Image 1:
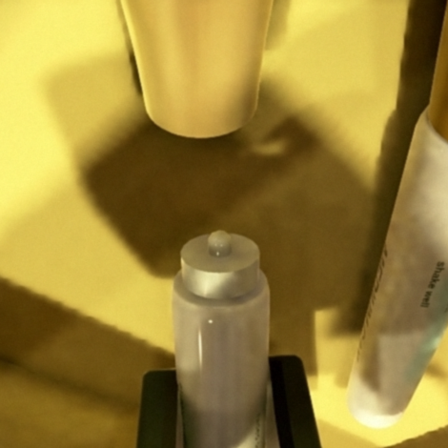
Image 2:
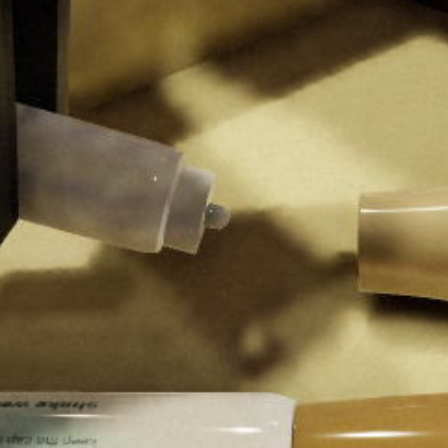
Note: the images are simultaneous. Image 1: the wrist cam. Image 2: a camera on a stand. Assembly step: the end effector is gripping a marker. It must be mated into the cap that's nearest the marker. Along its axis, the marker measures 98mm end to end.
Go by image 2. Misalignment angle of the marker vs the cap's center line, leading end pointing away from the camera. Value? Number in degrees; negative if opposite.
12
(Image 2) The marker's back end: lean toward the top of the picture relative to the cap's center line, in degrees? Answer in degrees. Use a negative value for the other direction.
15
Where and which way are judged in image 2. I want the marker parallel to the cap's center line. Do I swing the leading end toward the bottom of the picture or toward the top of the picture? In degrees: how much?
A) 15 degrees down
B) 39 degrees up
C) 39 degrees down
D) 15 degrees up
D
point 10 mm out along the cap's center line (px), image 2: [292, 241]
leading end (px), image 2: [229, 220]
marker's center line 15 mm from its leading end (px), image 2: [131, 193]
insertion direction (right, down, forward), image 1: [0.01, -0.58, -0.82]
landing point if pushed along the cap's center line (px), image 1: [218, 129]
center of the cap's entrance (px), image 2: [360, 242]
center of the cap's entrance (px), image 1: [201, 103]
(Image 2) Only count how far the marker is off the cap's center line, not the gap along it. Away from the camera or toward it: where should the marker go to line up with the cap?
Away from it
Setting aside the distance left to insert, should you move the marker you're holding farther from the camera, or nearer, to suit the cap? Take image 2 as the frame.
Farther
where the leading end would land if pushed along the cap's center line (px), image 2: [358, 220]
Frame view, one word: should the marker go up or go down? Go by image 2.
down
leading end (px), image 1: [219, 231]
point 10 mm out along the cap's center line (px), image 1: [203, 163]
